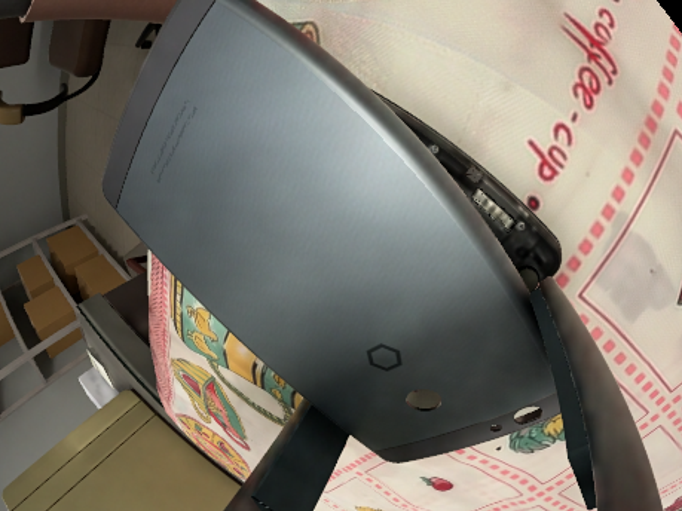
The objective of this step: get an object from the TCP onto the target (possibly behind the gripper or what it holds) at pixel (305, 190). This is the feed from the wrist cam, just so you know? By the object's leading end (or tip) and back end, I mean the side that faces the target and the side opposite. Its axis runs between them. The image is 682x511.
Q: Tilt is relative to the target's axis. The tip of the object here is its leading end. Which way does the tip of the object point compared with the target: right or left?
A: Left

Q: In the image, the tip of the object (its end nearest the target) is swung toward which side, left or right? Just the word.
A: left

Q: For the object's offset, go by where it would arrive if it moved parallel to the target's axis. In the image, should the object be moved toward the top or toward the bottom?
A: Top

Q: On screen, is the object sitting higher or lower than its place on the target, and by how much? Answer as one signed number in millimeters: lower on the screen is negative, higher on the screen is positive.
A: -17 mm

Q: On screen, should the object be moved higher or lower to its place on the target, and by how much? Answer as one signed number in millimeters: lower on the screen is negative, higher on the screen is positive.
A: +17 mm

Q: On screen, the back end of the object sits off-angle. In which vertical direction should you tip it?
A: Up

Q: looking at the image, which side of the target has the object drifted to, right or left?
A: right

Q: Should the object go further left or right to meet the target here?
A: left

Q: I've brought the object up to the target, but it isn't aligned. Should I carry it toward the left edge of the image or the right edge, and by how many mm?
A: The left edge, 20 mm

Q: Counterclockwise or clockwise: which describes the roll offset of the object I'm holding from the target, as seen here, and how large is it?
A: Clockwise, 14°.
